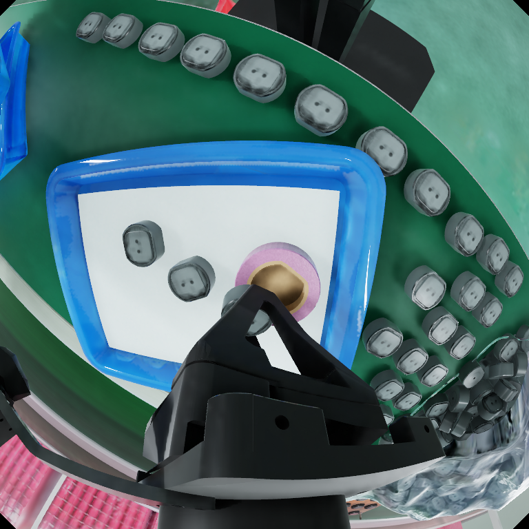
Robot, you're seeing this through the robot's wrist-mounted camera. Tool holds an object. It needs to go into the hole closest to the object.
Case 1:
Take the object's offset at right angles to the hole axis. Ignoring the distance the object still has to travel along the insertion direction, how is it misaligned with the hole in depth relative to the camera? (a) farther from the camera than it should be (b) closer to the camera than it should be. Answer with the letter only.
a
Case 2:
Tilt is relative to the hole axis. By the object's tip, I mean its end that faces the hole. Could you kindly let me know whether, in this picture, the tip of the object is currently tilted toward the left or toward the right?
The tip is tilted toward the left.
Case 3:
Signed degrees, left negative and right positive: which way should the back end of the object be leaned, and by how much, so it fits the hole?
-9°
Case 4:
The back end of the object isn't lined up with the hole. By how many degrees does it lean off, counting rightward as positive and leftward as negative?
+9°
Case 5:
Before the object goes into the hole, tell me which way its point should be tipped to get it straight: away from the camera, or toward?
Away
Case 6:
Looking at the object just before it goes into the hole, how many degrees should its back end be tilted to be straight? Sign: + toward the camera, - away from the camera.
+9°
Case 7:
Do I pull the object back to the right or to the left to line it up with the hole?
right
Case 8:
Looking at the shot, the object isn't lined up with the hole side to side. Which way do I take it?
Right
